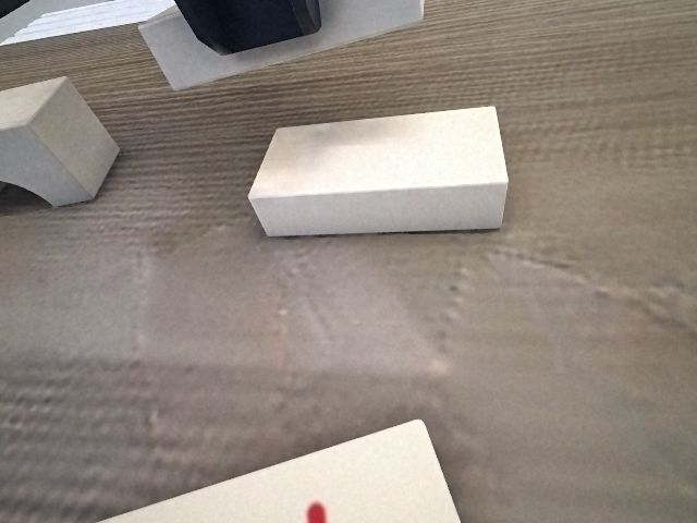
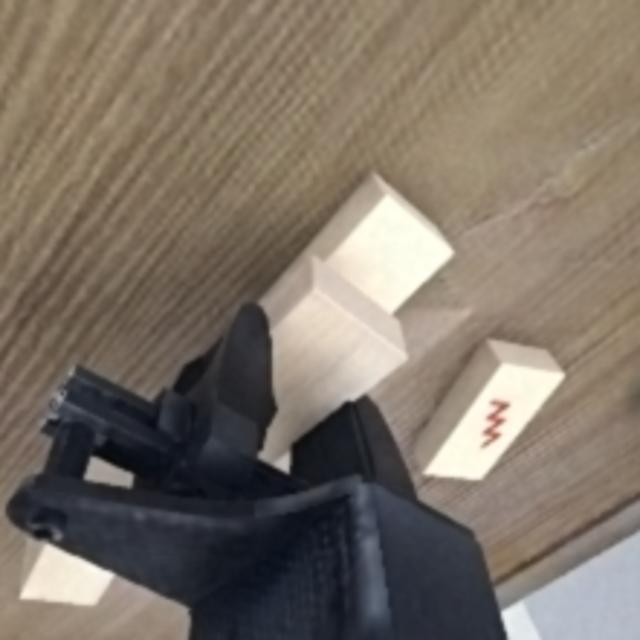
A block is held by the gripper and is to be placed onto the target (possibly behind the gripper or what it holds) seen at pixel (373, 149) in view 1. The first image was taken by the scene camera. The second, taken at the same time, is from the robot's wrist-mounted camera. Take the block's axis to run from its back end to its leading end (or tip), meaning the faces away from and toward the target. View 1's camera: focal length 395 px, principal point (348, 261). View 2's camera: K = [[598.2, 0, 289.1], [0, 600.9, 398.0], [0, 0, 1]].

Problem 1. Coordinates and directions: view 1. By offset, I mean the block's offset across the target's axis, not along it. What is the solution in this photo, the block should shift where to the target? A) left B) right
B

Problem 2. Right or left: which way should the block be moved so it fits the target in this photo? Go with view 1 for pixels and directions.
right

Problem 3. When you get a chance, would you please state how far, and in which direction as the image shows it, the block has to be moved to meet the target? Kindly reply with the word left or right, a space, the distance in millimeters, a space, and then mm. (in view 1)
right 12 mm

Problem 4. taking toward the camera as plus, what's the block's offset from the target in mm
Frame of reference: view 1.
-21 mm

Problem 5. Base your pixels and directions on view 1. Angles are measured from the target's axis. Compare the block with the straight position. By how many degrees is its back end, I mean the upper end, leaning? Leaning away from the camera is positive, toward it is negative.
+8°

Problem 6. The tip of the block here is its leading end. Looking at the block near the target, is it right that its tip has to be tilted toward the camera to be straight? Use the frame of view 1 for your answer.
No

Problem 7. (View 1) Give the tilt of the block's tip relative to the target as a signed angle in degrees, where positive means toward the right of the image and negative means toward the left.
+4°

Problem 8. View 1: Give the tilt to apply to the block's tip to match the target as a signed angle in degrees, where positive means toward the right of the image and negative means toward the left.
-4°

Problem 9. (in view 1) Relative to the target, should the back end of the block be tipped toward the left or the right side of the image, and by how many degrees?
Toward the right side, 4 degrees
